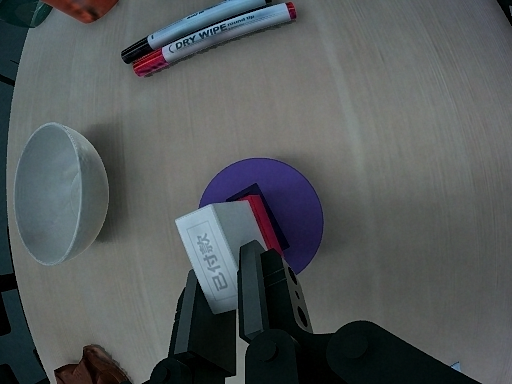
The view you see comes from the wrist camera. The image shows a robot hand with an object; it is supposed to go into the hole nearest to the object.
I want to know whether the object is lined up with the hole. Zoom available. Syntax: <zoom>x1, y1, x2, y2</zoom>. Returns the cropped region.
<zoom>150, 120, 340, 310</zoom>
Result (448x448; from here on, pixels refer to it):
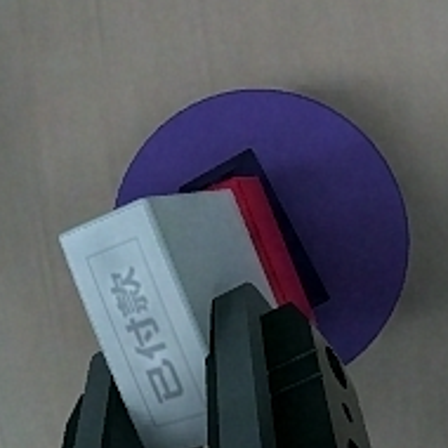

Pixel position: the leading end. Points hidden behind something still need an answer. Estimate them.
(252, 265)

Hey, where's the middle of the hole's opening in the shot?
(251, 243)

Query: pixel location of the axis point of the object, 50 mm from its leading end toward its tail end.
(183, 310)

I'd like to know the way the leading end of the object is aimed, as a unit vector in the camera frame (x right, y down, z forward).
[0.22, 0.00, 0.98]

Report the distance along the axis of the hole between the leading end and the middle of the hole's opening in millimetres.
Hard to tell when looking along the axis: probably 0 to 5 mm. A look from the side would settle it.

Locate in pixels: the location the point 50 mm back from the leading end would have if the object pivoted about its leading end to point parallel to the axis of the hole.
(181, 301)

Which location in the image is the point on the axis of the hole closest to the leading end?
(248, 244)

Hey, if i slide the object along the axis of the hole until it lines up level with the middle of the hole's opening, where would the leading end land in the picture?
(255, 263)

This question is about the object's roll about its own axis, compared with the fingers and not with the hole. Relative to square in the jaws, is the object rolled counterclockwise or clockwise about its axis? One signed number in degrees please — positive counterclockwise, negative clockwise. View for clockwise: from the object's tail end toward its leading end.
-5

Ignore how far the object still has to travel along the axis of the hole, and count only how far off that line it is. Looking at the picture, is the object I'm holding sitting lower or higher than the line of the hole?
lower

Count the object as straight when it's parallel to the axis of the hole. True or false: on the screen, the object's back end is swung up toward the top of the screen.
False

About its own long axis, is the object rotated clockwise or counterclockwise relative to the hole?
Clockwise

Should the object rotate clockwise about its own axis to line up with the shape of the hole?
No
